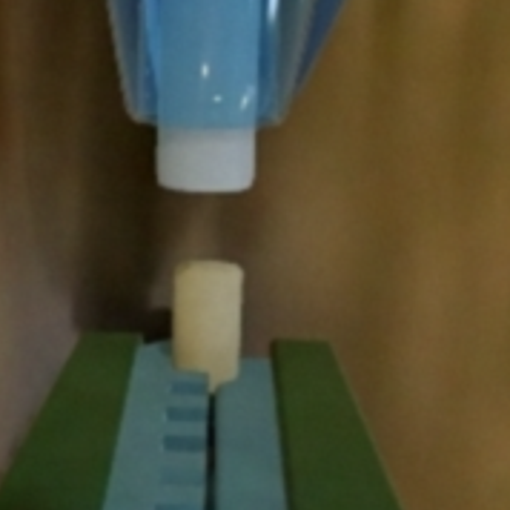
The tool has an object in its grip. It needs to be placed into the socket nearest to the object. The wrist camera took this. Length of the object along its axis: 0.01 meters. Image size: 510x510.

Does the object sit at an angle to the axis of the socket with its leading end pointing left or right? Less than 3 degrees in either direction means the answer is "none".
none
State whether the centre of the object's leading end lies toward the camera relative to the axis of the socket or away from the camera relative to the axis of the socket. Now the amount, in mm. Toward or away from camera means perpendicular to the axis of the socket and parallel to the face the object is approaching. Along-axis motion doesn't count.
Away, 9.5 mm
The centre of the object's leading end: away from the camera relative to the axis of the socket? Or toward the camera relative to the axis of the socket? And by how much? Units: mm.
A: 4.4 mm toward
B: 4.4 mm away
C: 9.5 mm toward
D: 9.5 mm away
D
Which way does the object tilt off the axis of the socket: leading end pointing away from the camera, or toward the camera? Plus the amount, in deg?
Away, 5 degrees
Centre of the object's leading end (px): [208, 264]
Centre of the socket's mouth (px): [204, 183]
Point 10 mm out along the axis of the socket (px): [200, 397]
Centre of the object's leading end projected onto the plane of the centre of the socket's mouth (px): [211, 153]
